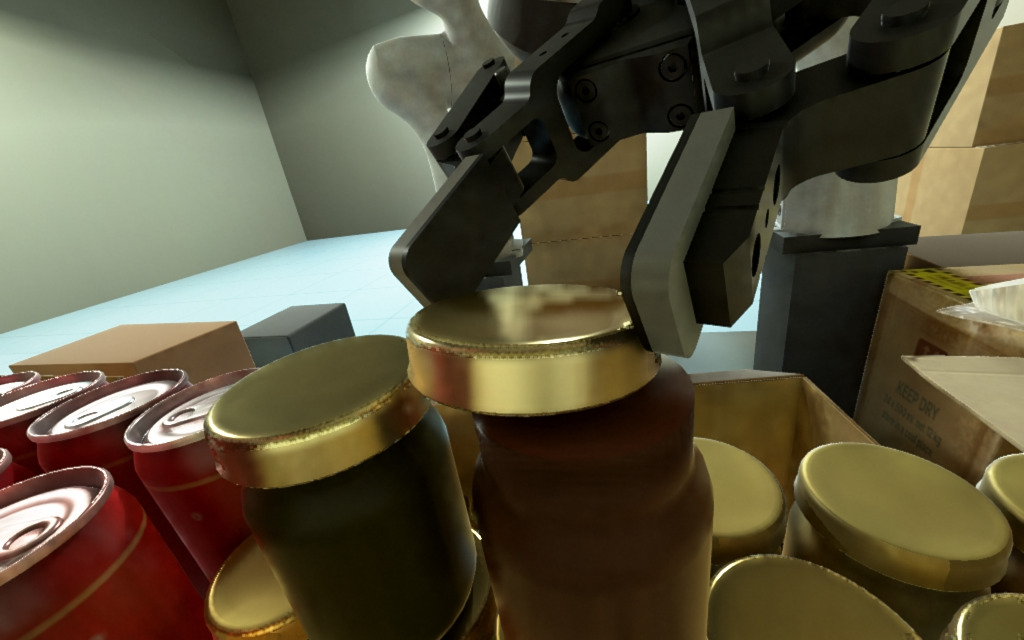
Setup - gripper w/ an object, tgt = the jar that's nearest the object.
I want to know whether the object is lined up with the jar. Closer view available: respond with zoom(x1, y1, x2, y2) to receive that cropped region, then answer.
zoom(240, 60, 820, 640)
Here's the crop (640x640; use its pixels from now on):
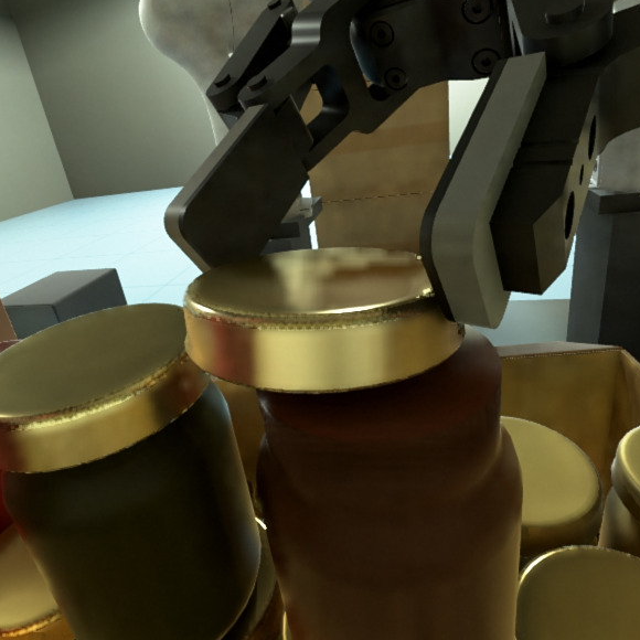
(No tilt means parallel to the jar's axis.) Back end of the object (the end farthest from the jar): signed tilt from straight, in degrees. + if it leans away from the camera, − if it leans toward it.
6°
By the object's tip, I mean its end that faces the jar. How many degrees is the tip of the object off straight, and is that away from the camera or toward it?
6°, toward the camera
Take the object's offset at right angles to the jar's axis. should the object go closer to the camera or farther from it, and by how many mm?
closer to the camera, 5.5 mm
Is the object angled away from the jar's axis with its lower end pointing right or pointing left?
Left
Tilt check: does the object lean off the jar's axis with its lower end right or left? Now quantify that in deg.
4° left
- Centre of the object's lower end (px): (322, 326)
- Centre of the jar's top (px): (371, 357)
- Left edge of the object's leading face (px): (191, 332)
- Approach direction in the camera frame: [0.14, 0.92, 0.37]
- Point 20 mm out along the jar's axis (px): (361, 253)
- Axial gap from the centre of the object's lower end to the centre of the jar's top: 4.6 mm
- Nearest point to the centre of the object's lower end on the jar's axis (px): (369, 335)
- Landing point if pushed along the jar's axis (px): (325, 347)
